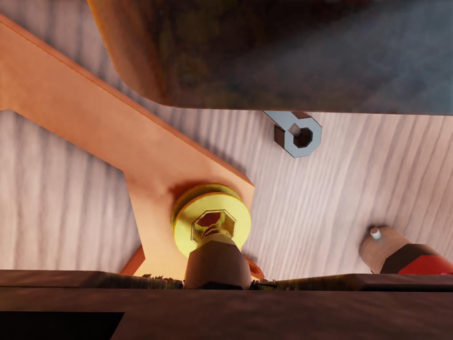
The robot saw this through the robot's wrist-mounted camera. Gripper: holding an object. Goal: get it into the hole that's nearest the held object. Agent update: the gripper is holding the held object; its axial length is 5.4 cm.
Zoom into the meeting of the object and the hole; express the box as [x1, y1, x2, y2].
[160, 170, 310, 320]
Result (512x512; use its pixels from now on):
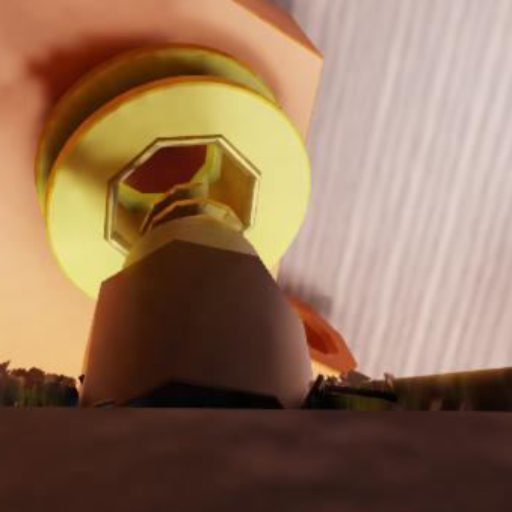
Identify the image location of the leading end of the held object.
(192, 225)
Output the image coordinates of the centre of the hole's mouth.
(183, 206)
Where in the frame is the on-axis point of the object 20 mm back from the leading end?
(193, 303)
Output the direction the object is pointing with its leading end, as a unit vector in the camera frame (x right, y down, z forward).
[-0.03, -0.23, 0.97]
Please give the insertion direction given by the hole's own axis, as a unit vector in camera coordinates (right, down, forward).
[-0.27, -0.40, 0.88]
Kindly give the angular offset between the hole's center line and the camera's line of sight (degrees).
36
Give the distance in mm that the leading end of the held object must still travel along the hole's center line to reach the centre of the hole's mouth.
4.2 mm
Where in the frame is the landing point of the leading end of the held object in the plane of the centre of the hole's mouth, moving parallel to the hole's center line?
(184, 207)
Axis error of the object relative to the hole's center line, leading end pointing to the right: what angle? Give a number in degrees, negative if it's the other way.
9
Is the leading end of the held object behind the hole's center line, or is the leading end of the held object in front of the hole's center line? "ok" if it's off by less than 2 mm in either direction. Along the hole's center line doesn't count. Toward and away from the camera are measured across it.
ok
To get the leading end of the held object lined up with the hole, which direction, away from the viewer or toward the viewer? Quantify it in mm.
0.2 mm toward
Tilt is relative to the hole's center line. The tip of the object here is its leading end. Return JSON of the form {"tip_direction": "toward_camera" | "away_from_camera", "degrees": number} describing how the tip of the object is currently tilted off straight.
{"tip_direction": "away_from_camera", "degrees": 15}
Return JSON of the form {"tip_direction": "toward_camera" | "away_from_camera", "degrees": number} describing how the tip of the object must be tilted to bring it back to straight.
{"tip_direction": "toward_camera", "degrees": 15}
